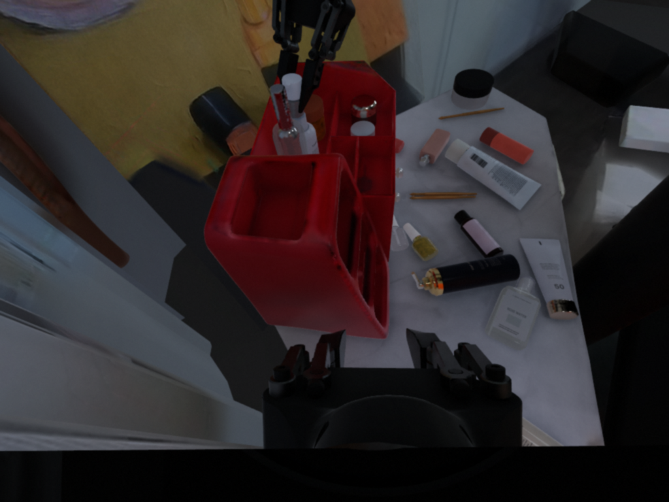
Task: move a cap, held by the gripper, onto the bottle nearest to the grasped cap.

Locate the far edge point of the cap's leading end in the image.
(293, 107)

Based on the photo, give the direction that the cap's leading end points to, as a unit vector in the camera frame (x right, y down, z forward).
[-0.04, 0.58, 0.82]

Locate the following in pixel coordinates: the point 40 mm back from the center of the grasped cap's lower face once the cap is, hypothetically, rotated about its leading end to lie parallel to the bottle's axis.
(287, 82)

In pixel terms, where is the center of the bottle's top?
(298, 115)

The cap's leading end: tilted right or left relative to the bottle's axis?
Left

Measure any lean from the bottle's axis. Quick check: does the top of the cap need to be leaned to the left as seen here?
Yes.

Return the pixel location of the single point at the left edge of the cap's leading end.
(284, 113)

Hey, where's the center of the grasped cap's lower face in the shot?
(294, 113)

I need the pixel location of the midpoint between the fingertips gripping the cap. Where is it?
(291, 110)

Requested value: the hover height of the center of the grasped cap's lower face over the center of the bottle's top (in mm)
7.0 mm

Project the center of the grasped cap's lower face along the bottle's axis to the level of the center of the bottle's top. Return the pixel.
(295, 117)
